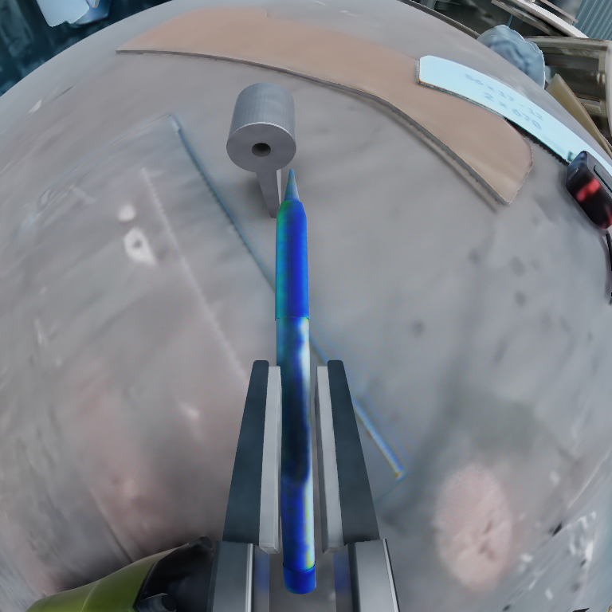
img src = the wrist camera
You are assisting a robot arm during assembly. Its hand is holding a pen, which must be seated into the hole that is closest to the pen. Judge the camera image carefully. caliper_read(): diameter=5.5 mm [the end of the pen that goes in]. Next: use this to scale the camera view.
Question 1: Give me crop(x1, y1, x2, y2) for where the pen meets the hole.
crop(240, 90, 370, 220)
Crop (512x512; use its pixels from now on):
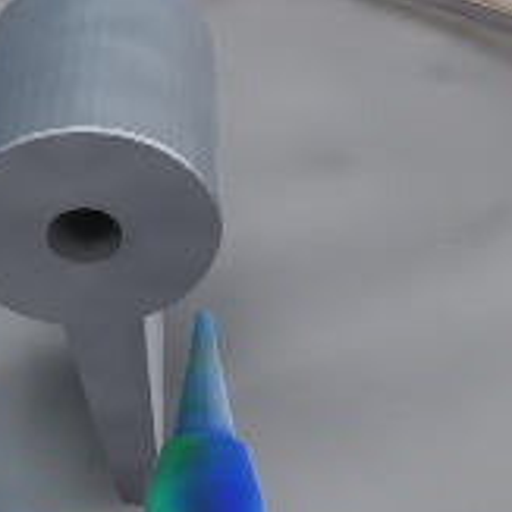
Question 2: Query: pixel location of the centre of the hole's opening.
[84, 236]
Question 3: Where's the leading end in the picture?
[203, 314]
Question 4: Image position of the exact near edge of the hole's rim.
[83, 208]
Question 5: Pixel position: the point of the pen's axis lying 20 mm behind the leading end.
[203, 469]
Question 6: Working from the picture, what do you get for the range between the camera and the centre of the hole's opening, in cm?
13.6 cm
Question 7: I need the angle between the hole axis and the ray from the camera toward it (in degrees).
42°
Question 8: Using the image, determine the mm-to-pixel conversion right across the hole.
9.1
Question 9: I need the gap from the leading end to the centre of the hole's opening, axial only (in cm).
1.2 cm
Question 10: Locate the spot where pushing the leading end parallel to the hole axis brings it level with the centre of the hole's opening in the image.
[201, 239]
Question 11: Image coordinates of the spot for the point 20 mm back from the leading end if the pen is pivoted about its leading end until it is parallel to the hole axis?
[206, 462]
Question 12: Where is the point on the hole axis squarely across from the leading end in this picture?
[78, 311]
